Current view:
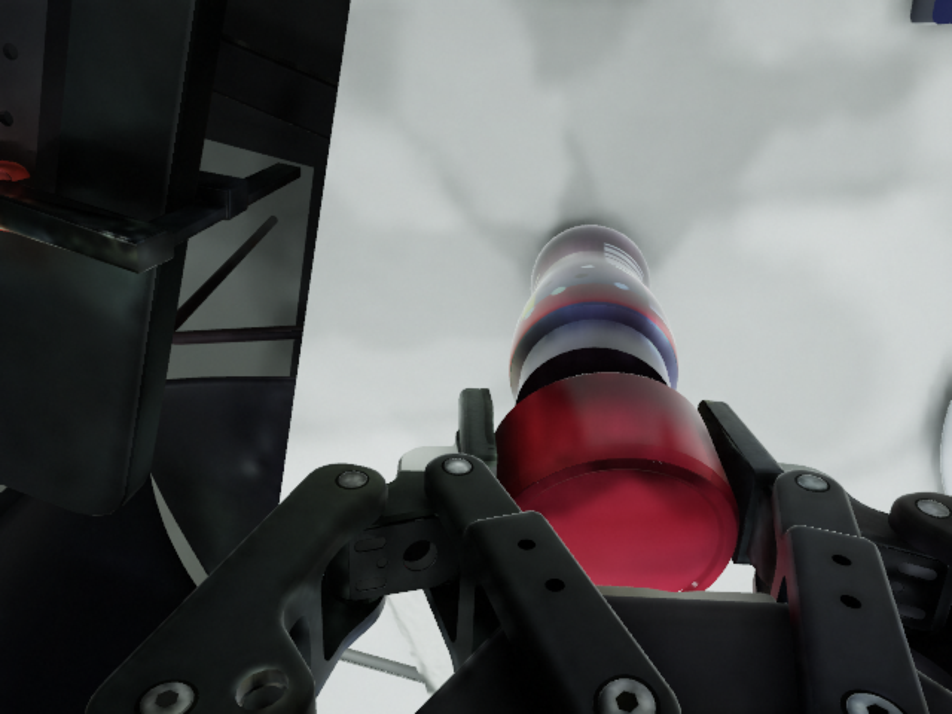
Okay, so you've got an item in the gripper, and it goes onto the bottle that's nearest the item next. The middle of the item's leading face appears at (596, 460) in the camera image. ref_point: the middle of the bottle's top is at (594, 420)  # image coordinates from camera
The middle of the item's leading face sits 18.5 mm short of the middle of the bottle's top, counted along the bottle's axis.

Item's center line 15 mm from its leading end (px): (604, 506)
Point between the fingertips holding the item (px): (590, 423)
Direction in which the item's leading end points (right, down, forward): [0.04, -0.54, 0.84]
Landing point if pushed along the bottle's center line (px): (594, 419)
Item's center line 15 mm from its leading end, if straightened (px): (598, 499)

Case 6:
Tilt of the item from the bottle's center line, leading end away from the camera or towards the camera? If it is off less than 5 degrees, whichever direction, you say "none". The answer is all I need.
Towards

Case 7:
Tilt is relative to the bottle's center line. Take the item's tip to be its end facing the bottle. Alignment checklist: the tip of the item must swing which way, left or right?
right

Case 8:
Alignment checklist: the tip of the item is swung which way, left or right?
left
